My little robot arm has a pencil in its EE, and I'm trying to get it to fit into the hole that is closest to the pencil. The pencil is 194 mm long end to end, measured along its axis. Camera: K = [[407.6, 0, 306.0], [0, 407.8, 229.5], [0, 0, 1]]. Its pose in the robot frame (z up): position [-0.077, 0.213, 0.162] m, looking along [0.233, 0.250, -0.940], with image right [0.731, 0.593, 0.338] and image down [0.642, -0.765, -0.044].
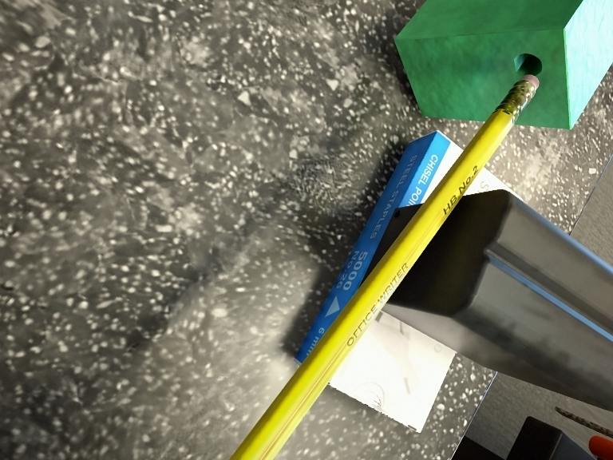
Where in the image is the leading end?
(530, 81)
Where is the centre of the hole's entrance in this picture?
(526, 65)
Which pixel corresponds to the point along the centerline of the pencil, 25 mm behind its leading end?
(495, 128)
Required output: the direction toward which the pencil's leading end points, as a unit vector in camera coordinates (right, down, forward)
[0.62, -0.71, 0.33]
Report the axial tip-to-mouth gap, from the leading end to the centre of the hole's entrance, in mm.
5.2
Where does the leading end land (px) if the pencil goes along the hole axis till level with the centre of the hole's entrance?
(537, 71)
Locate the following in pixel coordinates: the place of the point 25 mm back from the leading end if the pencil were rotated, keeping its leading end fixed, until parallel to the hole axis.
(494, 134)
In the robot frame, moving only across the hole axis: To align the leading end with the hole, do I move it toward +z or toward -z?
-z
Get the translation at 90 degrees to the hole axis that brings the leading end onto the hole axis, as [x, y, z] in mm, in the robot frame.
[-3.5, 0.0, -1.5]
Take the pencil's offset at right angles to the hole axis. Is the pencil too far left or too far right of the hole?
right
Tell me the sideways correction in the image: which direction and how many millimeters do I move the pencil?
Left, 3.8 mm
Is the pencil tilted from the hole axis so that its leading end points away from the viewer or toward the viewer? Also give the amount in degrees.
5° away
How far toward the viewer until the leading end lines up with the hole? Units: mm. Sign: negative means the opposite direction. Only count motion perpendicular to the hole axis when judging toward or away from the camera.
0.3
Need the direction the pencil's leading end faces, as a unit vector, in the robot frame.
[0.07, 1.00, -0.07]
